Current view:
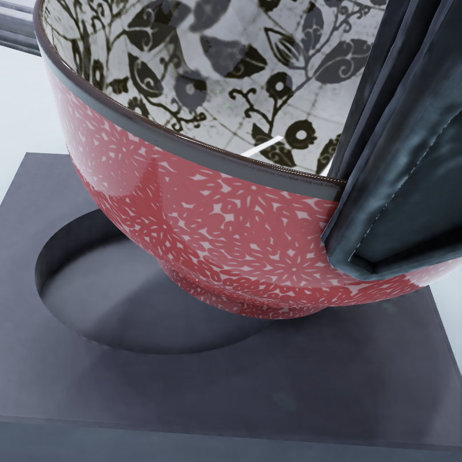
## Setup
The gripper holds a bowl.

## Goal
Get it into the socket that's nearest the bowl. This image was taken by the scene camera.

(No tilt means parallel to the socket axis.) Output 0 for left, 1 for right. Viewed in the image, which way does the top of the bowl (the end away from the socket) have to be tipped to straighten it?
0
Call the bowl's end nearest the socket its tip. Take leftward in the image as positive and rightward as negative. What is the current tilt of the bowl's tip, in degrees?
8°
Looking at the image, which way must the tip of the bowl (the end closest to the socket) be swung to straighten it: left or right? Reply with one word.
right
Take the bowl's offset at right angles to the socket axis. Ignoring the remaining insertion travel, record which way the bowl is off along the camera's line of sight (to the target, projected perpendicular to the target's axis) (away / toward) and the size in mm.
Toward, 6 mm
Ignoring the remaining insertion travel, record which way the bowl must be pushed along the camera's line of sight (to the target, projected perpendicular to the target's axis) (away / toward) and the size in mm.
Away, 6 mm
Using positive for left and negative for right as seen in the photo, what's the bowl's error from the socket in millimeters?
-23 mm
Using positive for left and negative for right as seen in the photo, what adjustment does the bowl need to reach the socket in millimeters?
+23 mm
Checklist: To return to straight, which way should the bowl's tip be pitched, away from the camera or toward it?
The tip should be pitched 2° toward the camera.
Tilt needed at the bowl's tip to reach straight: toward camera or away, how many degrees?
Toward, 2°
